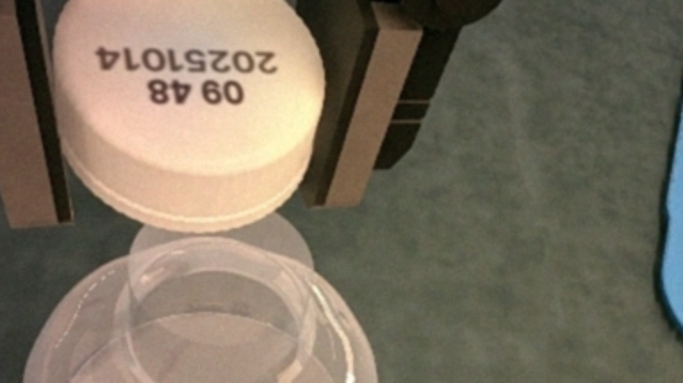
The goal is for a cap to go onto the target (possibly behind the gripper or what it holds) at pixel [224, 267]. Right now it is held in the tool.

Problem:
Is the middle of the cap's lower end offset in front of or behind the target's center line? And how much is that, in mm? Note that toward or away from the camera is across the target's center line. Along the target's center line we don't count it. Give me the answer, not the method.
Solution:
10.2 mm behind

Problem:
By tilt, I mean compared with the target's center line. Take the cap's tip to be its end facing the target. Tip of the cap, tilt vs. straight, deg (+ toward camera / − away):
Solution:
-9°

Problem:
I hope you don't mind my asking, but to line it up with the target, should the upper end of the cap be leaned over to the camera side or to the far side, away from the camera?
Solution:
Far side

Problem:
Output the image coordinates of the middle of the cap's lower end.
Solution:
(190, 124)

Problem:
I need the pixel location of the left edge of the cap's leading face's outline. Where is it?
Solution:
(55, 104)

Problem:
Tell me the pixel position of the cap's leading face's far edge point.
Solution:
(198, 26)

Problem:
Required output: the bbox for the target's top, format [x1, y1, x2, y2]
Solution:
[127, 195, 314, 345]

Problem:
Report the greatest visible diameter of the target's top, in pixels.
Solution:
188

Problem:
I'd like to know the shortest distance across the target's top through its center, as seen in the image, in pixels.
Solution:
150

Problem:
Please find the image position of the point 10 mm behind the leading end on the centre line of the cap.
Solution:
(195, 81)

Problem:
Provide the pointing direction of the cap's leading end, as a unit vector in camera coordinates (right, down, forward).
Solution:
[-0.40, 0.33, 0.85]

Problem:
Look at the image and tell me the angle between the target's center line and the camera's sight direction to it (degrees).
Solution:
32

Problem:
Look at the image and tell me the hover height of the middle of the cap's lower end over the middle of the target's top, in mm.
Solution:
17.7

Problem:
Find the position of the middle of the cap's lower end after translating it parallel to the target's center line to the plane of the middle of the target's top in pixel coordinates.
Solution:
(188, 204)

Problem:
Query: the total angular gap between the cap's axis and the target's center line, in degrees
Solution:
10
